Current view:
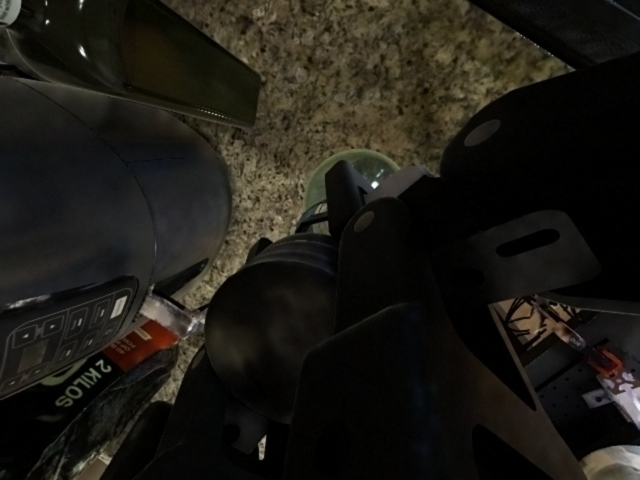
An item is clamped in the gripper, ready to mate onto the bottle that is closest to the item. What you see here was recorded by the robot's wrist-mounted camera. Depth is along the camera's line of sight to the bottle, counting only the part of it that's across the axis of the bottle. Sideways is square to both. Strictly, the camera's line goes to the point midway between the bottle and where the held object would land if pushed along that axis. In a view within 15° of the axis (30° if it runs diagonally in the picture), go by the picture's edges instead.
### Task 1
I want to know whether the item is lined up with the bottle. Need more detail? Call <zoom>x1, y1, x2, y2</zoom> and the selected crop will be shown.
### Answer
<zoom>190, 160, 450, 420</zoom>
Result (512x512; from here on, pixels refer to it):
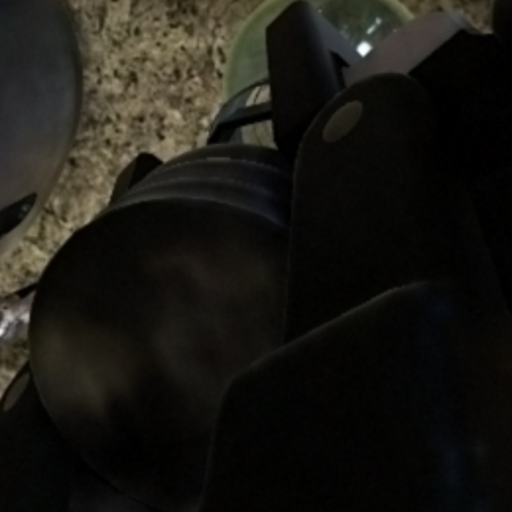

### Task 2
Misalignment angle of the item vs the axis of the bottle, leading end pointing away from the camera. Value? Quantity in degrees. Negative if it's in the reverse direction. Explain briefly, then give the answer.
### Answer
Leading end at (244, 273)
10 mm back along its center line: (220, 323)
If it were straight, that would be at (220, 321)
The difference has a component of 1.5 px farther from the camera
At about 9.36 px/mm, that's 1.5 / 9.36 = 0.2 mm
Its rear end leans asin(0.2 / 10) = 1° that way, so its leading end points closer to the camera
Answer: -1

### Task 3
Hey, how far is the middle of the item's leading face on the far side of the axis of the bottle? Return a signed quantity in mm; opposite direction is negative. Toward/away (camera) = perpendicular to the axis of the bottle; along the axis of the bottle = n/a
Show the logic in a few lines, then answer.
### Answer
Leading end at (244, 273), bottle at (263, 183)
Gap along the axis ≈ 32.5 mm
Pushed straight on, it lands at (290, 184)
Its miss has a component of 12.8 px closer to the camera
Scale that way ≈ 5.77 px/mm
Offset = 12.8 / 5.77 = 2.2 mm
Answer: -2.2

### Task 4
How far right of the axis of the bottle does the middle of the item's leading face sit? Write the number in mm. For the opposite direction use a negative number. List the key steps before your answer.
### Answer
Leading end at (244, 273), bottle at (263, 183)
Gap along the axis ≈ 32.5 mm
Pushed straight on, it lands at (290, 184)
Its miss has a component of 23.5 px right
Scale that way ≈ 6.15 px/mm
Offset = 23.5 / 6.15 = 3.8 mm
Answer: +3.8

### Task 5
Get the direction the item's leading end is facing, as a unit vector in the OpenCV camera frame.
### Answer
[0.20, -0.27, 0.94]

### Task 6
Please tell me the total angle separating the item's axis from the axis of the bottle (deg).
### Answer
1°

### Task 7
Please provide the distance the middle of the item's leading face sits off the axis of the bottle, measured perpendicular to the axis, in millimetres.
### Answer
4.4 mm
